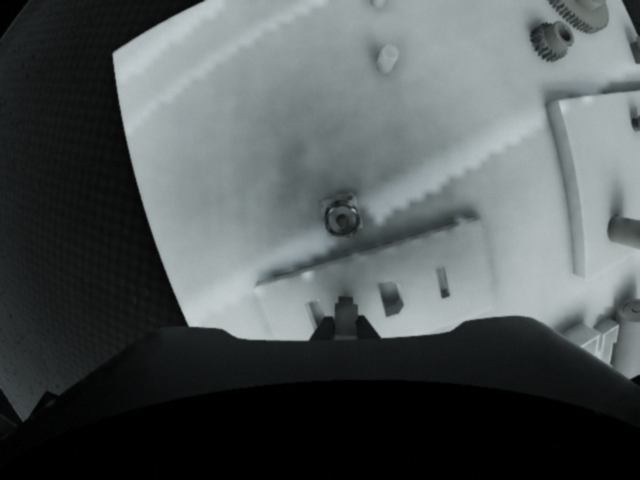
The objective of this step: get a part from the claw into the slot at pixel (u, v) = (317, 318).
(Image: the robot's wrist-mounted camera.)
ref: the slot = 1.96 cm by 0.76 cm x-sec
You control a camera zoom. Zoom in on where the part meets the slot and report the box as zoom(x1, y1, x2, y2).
zoom(280, 260, 420, 400)
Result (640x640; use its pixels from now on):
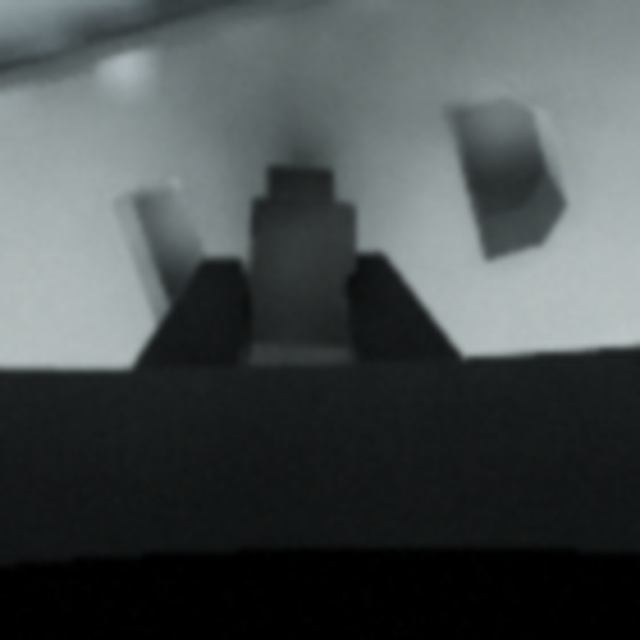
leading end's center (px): (292, 243)
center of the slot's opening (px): (172, 268)
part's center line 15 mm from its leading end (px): (295, 323)
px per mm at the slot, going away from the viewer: 8.4
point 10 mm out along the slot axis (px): (167, 310)
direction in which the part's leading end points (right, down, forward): [0.05, -0.30, 0.95]
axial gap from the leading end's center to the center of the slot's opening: 1.5 mm
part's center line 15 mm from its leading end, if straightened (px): (296, 307)
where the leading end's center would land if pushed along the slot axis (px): (291, 238)
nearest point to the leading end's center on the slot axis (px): (171, 275)

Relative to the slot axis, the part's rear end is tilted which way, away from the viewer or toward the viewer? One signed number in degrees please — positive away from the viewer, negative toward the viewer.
7

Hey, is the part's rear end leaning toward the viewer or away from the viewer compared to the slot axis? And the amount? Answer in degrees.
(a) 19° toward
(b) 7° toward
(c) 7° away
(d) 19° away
c

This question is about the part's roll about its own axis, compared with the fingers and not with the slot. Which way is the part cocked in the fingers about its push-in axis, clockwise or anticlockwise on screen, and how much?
clockwise, 6°

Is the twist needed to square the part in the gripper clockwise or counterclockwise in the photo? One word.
counterclockwise

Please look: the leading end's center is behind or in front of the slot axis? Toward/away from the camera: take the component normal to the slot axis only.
in front

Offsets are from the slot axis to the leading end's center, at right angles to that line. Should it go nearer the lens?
No

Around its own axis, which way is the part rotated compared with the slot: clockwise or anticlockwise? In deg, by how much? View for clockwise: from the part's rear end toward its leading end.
clockwise, 21°

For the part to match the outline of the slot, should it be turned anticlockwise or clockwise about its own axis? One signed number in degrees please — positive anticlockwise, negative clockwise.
21

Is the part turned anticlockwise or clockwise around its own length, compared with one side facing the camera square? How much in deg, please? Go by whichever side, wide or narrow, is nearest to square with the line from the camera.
clockwise, 7°
